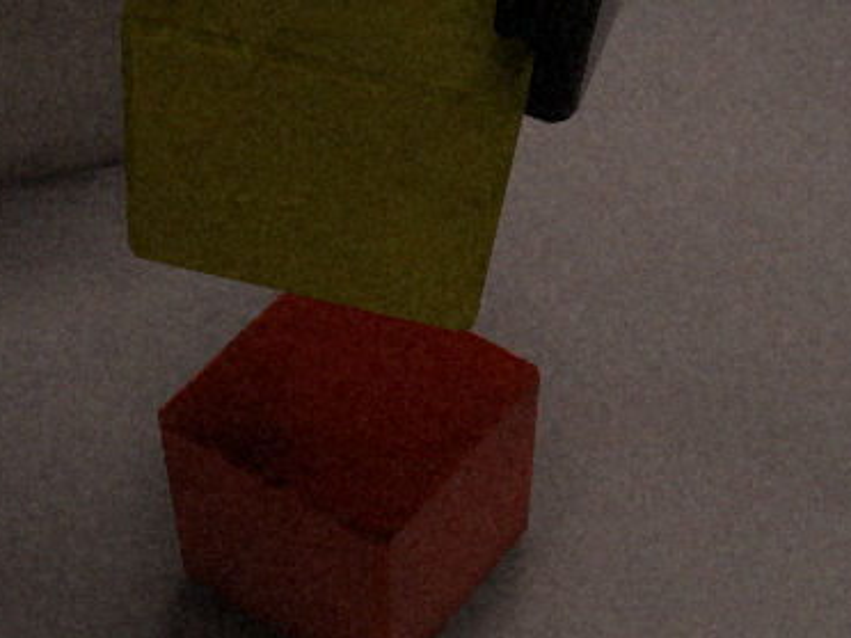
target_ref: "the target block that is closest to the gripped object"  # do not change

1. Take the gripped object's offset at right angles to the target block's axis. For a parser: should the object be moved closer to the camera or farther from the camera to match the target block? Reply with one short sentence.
It should be moved farther from the camera.

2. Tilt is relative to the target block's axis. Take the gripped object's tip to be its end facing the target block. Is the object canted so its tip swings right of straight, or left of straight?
Left

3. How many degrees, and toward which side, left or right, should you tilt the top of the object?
6.1 degrees, left

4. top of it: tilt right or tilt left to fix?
left

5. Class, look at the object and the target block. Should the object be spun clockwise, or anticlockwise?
clockwise

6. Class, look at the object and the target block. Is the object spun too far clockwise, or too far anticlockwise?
anticlockwise

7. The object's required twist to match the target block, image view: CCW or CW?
CW

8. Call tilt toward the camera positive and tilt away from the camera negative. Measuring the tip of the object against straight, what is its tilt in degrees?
-5.9°

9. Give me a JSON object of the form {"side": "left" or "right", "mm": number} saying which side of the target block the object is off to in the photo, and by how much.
{"side": "left", "mm": 1}
